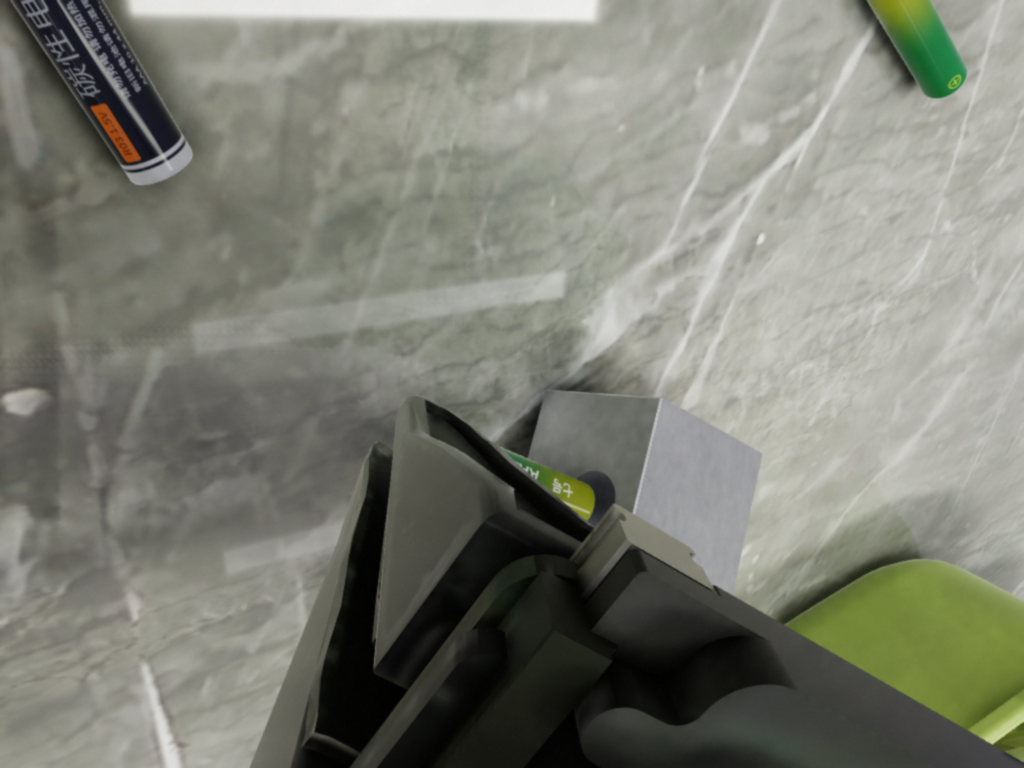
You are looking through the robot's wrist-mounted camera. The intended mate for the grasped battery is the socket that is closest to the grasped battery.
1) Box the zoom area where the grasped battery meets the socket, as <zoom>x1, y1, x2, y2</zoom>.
<zoom>510, 440, 640, 570</zoom>
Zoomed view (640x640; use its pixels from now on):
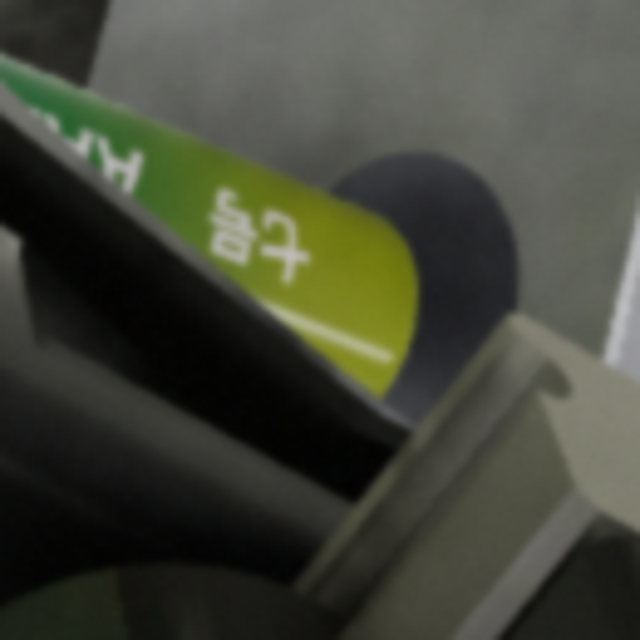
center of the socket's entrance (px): (393, 300)
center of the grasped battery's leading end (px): (342, 326)
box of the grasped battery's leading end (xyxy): [262, 215, 425, 440]
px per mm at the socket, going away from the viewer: 17.4
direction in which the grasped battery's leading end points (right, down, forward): [0.76, 0.37, 0.54]
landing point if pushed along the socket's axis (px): (379, 339)

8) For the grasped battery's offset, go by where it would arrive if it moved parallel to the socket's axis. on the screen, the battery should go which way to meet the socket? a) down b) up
b

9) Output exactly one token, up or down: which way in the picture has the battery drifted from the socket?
down

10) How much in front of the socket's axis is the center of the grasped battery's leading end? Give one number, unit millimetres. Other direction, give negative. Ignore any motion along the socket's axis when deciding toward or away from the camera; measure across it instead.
-0.1

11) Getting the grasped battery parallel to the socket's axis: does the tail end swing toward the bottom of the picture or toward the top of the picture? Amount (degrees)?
2 deg down

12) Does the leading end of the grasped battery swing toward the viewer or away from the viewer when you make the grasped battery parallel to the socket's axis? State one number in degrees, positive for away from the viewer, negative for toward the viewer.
9

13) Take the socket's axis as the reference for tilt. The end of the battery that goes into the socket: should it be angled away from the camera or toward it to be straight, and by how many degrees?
Away from the camera, 9°
